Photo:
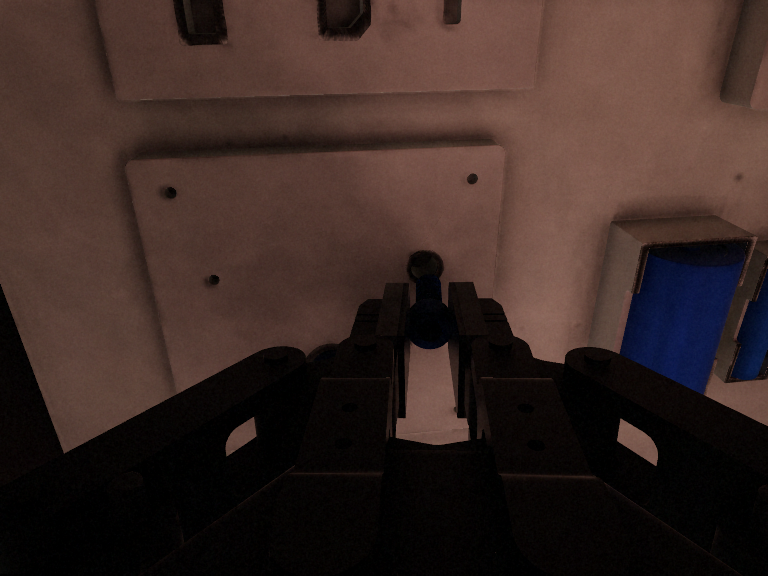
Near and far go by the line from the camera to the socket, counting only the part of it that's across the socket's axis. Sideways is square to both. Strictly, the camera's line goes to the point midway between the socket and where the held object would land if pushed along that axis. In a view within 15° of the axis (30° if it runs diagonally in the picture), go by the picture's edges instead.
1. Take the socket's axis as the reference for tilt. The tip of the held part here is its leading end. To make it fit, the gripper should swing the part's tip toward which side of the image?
Left
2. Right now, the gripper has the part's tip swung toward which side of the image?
Right
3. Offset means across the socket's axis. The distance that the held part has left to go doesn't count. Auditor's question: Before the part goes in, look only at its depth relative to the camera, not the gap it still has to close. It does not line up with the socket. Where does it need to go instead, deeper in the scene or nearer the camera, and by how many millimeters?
Nearer the camera, 4 mm
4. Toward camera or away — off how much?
4 mm away from the camera.
